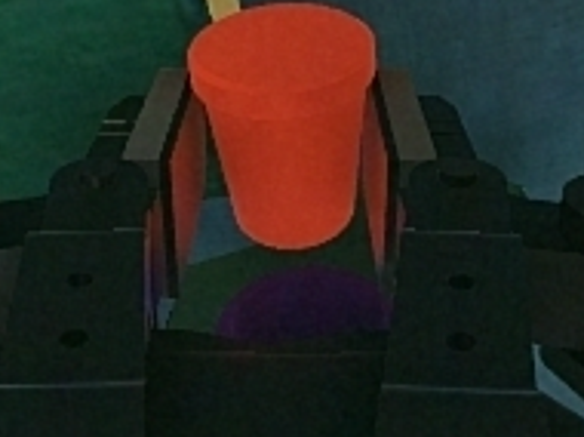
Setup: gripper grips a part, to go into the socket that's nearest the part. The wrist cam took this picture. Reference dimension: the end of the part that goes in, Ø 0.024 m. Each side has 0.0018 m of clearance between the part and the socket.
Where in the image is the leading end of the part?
[295, 213]

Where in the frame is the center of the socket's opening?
[309, 328]

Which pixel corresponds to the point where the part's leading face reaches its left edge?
[236, 218]

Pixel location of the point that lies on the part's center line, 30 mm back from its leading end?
[282, 63]

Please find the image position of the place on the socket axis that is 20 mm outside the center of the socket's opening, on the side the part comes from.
[302, 246]

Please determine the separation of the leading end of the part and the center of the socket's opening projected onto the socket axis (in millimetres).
18 mm

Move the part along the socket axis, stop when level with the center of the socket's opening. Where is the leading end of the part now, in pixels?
[301, 285]

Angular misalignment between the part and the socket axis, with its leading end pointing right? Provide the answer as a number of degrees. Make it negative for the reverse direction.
0

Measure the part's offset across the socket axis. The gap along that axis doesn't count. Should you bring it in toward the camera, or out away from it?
In toward the camera
